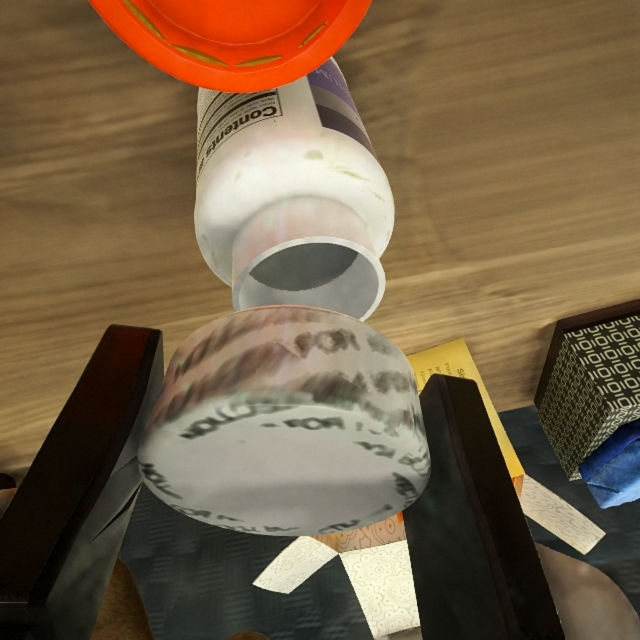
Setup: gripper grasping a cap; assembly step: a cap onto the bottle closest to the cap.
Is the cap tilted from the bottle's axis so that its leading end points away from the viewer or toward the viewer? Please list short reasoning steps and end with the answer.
If it were straight, the cap would be seen about 59° from end-on
It's seen about 53° from end-on
Its tail end leans 59 - 53 = 6° toward the viewer, so its leading end points away from the viewer
Answer: Away
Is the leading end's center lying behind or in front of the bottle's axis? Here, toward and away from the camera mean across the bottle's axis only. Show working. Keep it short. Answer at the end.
Leading end at (293, 385), bottle at (310, 297)
Gap along the axis ≈ 22.6 mm
Pushed straight on, it lands at (279, 286)
Its miss has a component of 16.1 px toward the viewer
Scale that way ≈ 3.46 px/mm
Offset = 16.1 / 3.46 = 4.7 mm
Answer: In front
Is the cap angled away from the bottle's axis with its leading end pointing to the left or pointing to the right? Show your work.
Leading end at (293, 385)
10 mm back along its center line: (290, 441)
If it were straight, that would be at (302, 443)
The difference has a component of 11.1 px to the left
At about 6.79 px/mm, that's 11.1 / 6.79 = 1.6 mm
Its tail end leans asin(1.6 / 10) = 9° that way, so its leading end points to the right
Answer: Right
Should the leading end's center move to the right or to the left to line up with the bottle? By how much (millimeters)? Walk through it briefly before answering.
Leading end at (293, 385), bottle at (310, 297)
Gap along the axis ≈ 22.6 mm
Pushed straight on, it lands at (279, 286)
Its miss has a component of 27.9 px to the left
Scale that way ≈ 5.07 px/mm
Offset = 27.9 / 5.07 = 5.5 mm
Answer: 5.5 mm right
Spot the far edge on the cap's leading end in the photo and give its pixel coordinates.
(305, 446)
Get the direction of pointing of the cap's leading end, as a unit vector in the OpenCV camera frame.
[0.02, -0.71, 0.71]
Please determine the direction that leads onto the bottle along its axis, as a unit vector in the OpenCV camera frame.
[-0.16, -0.76, 0.63]
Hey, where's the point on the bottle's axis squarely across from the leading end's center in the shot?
(328, 394)
